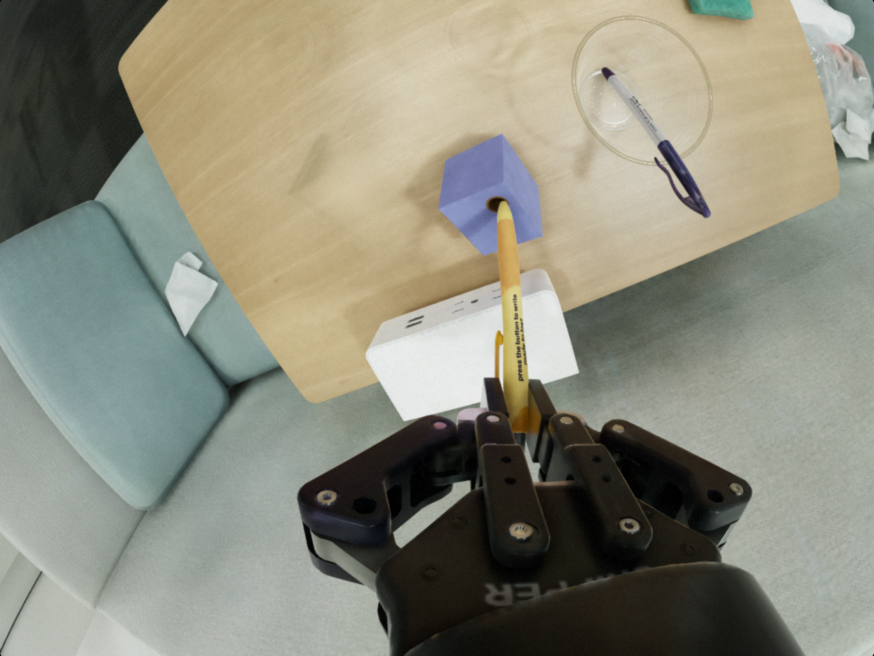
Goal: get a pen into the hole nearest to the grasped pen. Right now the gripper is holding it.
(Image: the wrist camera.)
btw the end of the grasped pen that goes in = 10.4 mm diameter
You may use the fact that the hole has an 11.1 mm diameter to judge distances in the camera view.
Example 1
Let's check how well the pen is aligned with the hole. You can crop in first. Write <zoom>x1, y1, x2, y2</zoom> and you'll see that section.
<zoom>440, 160, 540, 260</zoom>
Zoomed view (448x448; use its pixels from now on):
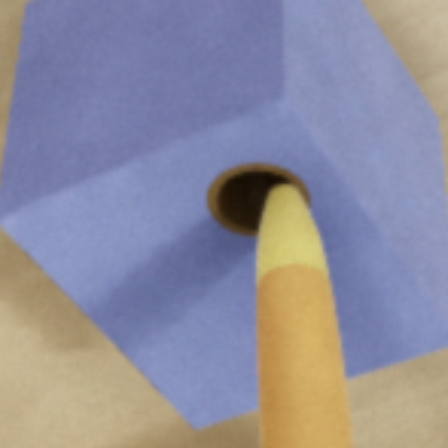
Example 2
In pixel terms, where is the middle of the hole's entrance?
(258, 200)
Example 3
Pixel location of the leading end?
(284, 193)
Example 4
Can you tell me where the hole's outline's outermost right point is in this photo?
(300, 201)
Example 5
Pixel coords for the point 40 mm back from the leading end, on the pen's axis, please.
(306, 444)
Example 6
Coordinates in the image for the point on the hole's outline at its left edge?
(216, 200)
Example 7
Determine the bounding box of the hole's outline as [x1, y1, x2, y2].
[216, 170, 299, 230]
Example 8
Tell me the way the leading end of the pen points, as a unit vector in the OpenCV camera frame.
[0.03, -0.91, 0.41]
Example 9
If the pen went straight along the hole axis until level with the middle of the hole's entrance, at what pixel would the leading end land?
(283, 185)
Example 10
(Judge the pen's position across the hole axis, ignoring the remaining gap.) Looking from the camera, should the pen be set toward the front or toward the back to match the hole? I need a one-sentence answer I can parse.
It should be set toward the back.
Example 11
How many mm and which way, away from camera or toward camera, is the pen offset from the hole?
3 mm toward the camera.
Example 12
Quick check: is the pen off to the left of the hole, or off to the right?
It's off to the right.
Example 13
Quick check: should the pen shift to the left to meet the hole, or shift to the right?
It should shift to the left.
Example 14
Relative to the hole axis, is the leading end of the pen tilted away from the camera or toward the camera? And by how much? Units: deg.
Toward, 3°
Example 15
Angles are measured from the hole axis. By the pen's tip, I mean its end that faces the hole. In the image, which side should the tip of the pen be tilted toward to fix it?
Right
